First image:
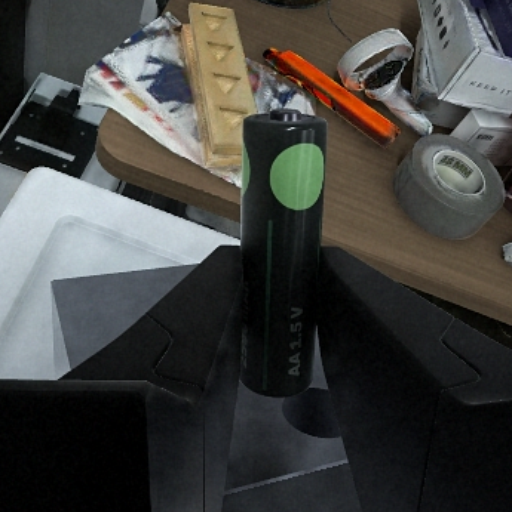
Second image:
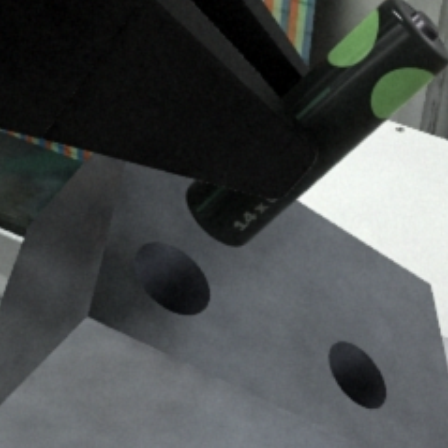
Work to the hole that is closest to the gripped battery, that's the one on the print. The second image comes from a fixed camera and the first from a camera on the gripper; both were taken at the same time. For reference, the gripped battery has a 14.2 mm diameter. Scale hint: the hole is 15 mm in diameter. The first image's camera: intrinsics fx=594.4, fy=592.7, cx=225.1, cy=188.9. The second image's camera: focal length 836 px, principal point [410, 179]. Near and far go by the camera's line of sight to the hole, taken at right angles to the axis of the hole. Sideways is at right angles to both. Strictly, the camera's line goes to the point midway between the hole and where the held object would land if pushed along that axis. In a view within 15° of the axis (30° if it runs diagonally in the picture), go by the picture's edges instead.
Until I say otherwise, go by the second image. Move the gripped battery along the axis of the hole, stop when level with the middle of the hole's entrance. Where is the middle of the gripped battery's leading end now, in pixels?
[187, 245]

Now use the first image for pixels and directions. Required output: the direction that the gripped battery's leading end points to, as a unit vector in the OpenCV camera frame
[-0.01, 0.96, 0.26]

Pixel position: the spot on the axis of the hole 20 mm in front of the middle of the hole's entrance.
[330, 321]

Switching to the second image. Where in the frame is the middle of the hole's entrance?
[173, 277]

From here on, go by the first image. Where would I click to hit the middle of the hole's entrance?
[320, 411]

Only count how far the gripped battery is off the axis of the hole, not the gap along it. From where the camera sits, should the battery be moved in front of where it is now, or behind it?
behind

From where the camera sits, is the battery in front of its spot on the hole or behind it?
in front

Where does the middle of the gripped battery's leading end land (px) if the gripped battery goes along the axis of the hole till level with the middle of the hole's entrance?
[271, 415]

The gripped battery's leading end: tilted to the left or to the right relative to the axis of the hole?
Right

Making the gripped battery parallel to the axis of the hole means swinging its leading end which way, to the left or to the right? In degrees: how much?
2.7° left

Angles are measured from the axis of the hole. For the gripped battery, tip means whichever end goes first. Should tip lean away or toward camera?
away

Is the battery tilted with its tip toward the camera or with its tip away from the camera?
It's tilted 1.9° with its tip toward the camera.

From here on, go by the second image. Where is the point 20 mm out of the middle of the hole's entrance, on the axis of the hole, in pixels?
[247, 204]

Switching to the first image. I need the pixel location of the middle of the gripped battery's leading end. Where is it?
[275, 377]

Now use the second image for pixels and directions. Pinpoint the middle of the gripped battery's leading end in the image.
[216, 216]

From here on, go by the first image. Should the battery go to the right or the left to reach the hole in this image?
The right

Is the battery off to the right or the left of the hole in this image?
The left

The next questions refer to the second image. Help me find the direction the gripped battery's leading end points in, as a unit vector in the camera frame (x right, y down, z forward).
[-0.73, 0.61, 0.32]

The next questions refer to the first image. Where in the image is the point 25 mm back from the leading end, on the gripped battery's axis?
[279, 254]

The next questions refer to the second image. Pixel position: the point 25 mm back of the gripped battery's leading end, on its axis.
[315, 126]

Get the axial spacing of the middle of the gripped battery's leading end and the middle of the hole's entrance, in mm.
8.5
